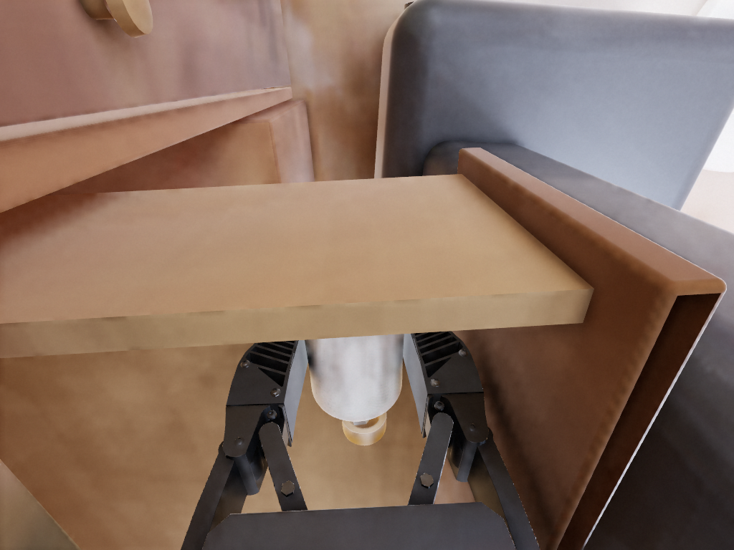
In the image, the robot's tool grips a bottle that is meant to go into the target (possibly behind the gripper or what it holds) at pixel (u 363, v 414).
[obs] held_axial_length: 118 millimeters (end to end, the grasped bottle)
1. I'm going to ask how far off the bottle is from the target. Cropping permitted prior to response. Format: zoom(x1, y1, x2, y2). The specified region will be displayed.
zoom(290, 310, 430, 450)
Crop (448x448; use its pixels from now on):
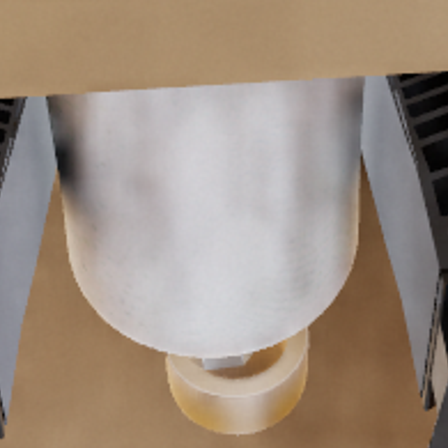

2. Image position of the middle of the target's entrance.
(235, 333)

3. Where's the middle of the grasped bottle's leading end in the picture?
(218, 328)

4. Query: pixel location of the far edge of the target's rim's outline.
(233, 291)

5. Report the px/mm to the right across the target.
5.3

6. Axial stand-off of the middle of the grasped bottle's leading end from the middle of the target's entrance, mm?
1.4 mm

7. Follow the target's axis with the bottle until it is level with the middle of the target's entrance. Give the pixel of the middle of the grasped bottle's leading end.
(218, 333)

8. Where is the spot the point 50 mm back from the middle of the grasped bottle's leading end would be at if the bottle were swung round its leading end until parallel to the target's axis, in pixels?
(206, 122)

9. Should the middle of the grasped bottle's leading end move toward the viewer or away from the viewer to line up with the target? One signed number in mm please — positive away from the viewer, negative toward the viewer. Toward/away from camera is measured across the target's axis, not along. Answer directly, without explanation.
-0.2
